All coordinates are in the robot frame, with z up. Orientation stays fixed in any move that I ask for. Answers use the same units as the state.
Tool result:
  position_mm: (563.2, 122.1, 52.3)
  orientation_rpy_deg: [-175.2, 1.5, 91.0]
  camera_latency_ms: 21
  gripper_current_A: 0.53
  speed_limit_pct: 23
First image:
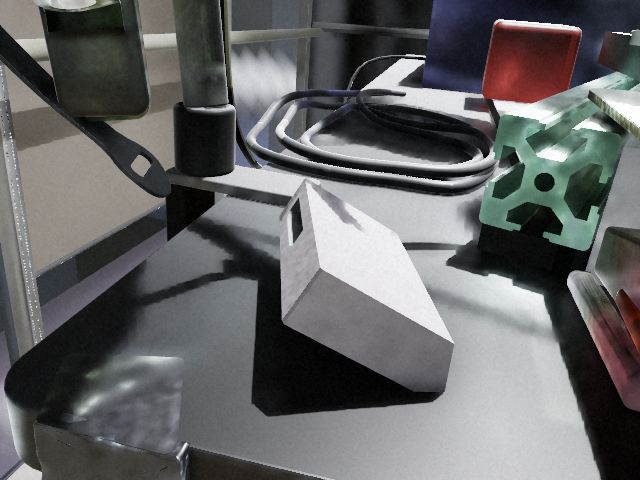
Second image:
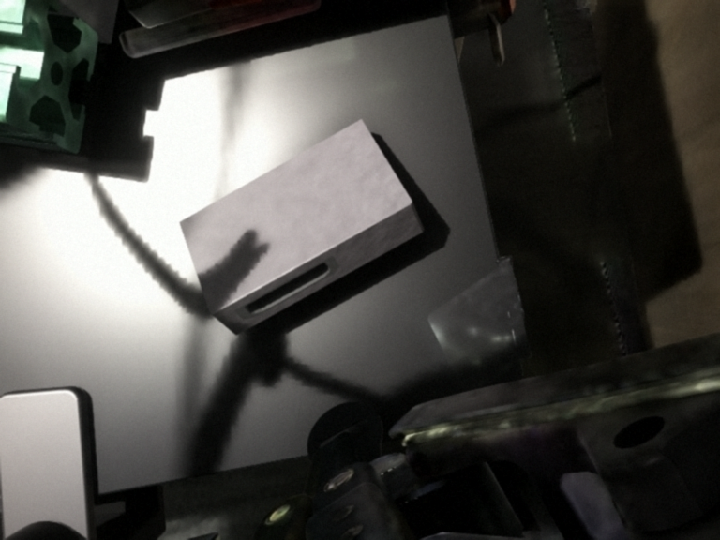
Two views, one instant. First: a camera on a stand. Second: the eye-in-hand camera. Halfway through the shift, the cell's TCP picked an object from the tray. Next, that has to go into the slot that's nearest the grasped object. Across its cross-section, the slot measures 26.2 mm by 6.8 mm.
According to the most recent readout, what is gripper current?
0.53 A
